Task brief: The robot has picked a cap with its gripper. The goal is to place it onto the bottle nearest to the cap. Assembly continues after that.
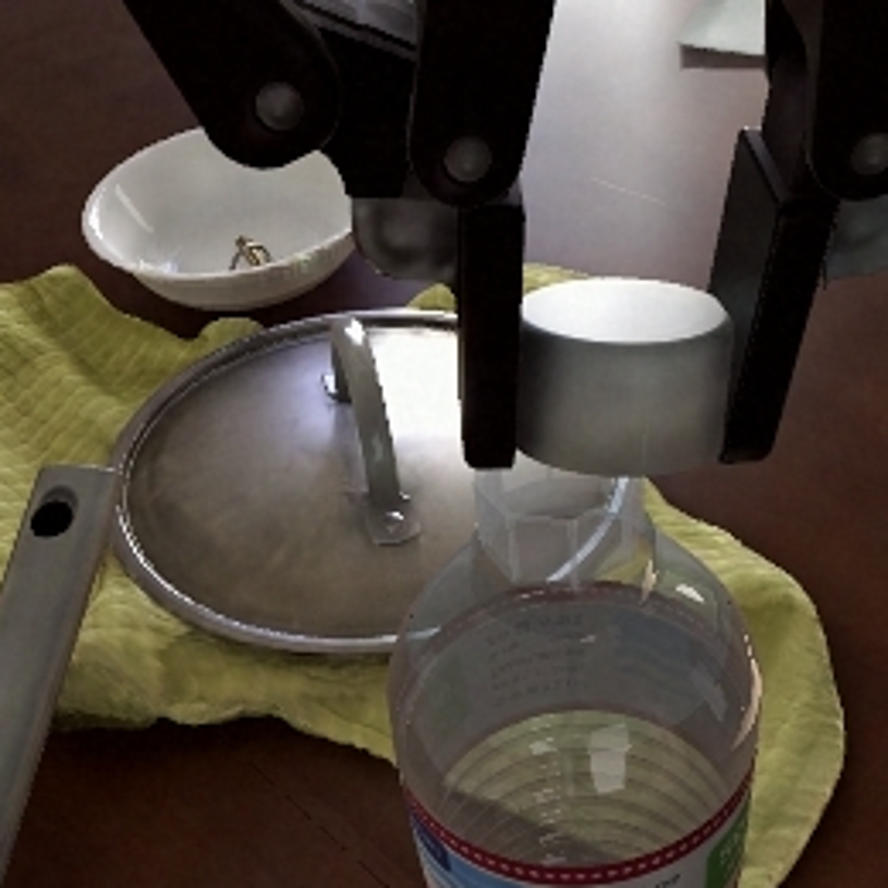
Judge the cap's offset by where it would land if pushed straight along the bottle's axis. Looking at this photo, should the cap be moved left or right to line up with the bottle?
It should be moved left.
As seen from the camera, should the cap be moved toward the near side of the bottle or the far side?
far
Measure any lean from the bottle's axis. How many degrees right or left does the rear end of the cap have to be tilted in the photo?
5° left.
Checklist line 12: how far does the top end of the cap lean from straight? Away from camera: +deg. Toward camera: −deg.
16°
